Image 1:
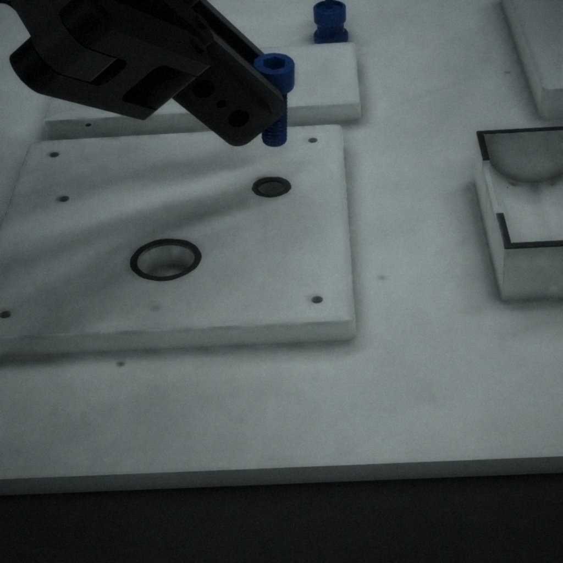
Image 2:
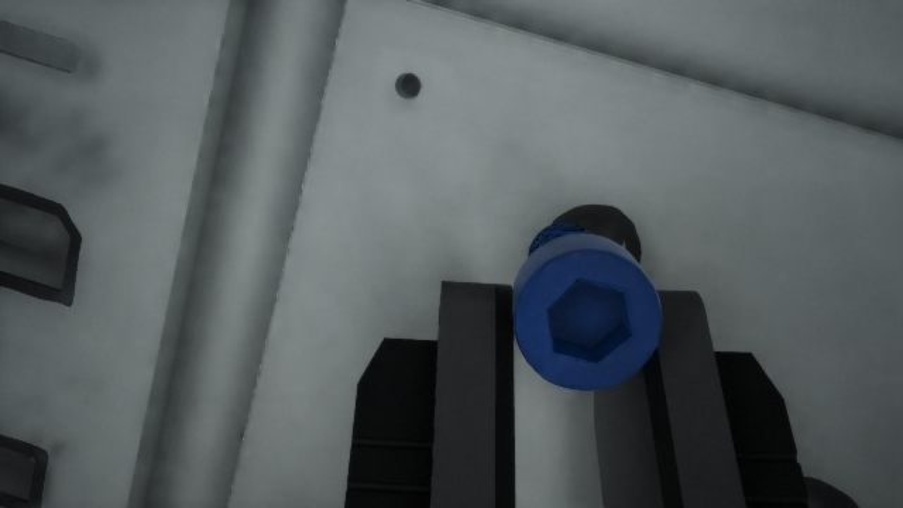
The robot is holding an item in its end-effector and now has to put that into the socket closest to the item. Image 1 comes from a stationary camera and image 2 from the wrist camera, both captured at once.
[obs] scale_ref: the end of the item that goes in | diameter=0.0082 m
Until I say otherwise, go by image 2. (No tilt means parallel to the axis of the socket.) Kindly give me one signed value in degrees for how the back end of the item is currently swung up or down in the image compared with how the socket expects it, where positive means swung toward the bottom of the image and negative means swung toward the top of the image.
-3°
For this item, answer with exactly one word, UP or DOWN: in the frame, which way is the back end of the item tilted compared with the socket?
UP
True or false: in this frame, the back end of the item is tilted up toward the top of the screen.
True
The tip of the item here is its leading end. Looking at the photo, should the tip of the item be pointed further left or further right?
It should be pointed further right.
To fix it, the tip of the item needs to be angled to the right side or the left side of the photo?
It needs to be angled to the right side.
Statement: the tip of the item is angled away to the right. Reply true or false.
false
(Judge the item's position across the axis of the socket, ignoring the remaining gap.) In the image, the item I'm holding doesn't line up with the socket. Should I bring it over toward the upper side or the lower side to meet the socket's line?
lower
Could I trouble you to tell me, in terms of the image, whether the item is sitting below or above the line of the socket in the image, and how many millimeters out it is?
Above, 3.0 mm
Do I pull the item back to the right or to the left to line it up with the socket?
right
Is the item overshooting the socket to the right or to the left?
left
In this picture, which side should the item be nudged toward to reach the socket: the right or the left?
It should be nudged toward the right.
